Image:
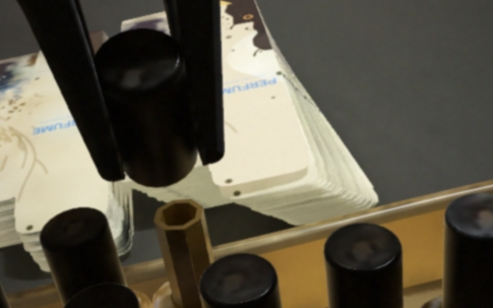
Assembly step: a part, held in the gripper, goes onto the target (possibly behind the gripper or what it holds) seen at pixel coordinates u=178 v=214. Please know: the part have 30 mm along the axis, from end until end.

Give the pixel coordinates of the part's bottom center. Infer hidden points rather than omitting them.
x=160, y=157
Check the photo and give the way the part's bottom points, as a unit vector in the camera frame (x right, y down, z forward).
[0.04, 0.59, 0.81]
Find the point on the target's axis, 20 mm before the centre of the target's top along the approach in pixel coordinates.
x=162, y=142
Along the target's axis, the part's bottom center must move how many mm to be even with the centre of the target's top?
22.6 mm
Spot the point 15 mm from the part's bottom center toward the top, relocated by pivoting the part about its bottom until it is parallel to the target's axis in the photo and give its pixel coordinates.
x=145, y=92
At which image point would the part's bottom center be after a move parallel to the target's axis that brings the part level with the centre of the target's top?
x=179, y=241
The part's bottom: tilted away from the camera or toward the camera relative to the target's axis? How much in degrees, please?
Away, 22 degrees
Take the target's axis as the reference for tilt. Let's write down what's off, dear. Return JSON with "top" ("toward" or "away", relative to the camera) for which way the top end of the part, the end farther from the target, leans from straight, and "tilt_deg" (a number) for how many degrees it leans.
{"top": "toward", "tilt_deg": 22}
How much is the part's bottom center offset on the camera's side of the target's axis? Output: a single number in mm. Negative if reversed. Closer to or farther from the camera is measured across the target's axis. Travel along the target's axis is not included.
+10.0
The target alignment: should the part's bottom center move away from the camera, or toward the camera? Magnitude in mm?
Away, 10.0 mm
